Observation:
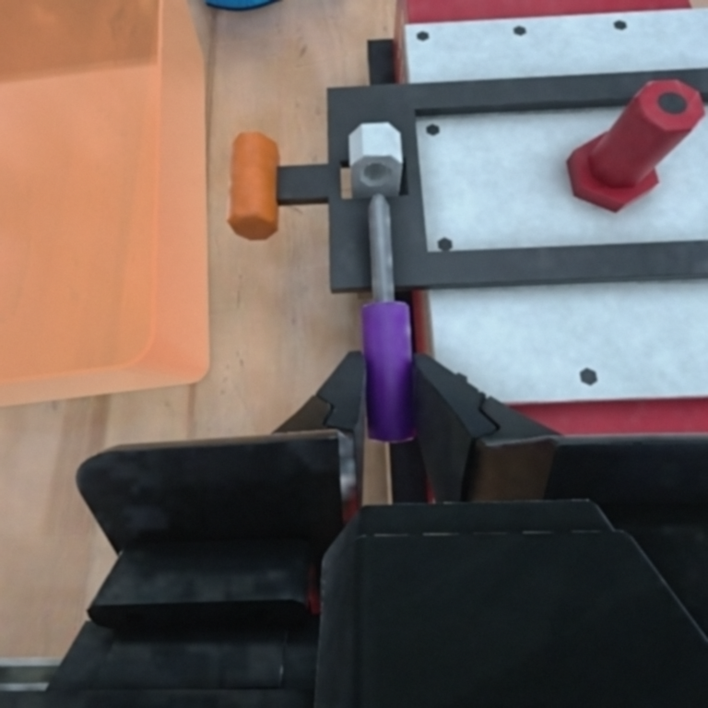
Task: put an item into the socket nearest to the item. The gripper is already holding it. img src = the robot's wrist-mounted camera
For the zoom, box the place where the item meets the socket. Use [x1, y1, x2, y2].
[260, 140, 480, 360]
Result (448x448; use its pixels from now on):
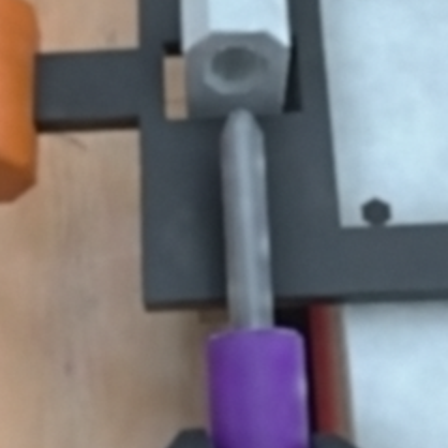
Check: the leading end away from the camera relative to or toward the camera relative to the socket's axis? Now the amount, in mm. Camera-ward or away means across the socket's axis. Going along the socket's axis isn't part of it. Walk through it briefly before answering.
Leading end at (240, 112), socket at (235, 70)
Gap along the axis ≈ 8.9 mm
Pushed straight in, it lands at (237, 62)
Its miss has a component of 7.6 px toward the camera
Scale that way ≈ 4.68 px/mm
Offset = 7.6 / 4.68 = 1.6 mm
=> Toward, 1.6 mm
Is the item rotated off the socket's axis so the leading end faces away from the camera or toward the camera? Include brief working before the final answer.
Leading end at (240, 112)
30 mm back along its center line: (250, 308)
If it were straight, that would be at (250, 295)
The difference has a component of 16.9 px away from the camera
At about 2.85 px/mm, that's 16.9 / 2.85 = 5.9 mm
Its rear end leans asin(5.9 / 30) = 11° that way, so its leading end points toward the camera
=> Toward
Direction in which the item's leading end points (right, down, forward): [-0.05, -1.00, 0.05]
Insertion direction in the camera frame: [-0.03, -0.97, 0.24]
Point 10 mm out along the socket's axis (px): (238, 125)
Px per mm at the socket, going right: 6.4
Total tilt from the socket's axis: 11°
